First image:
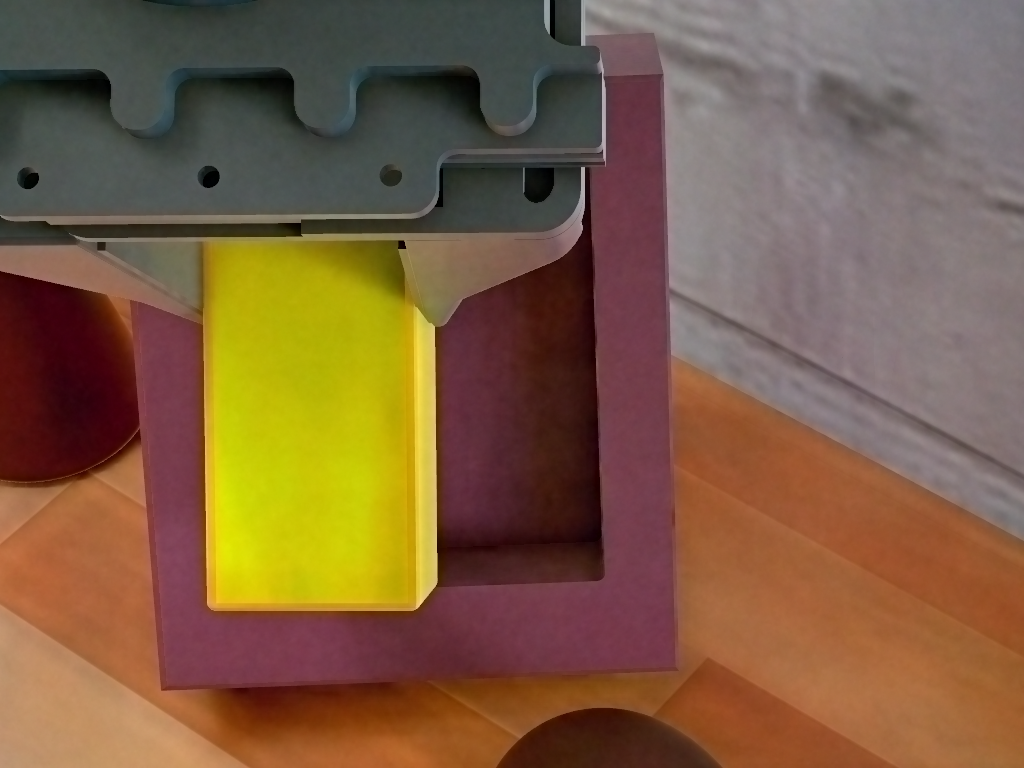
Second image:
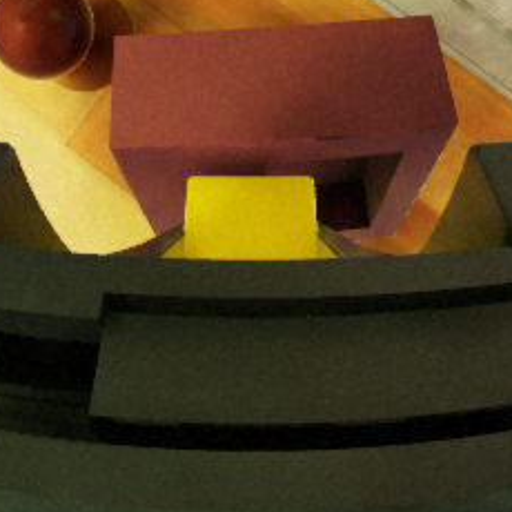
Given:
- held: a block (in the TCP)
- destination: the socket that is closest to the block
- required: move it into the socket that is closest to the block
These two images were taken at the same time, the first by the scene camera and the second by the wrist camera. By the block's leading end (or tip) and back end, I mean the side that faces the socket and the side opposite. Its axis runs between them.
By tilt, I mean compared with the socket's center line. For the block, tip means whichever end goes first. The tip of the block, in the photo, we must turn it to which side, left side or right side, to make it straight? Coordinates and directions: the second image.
left

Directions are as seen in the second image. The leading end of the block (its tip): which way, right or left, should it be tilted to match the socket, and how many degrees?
Left, 2.7°

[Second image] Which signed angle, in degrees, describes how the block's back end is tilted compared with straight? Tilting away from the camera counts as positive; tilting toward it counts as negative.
-15.0°

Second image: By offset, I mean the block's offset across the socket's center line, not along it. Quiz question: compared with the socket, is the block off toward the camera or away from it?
Toward it

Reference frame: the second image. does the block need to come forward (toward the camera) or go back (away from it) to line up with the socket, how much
back, 6 mm

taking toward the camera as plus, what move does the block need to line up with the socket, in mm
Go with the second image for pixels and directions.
-6 mm

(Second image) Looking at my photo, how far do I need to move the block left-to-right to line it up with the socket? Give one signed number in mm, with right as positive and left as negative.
+21 mm
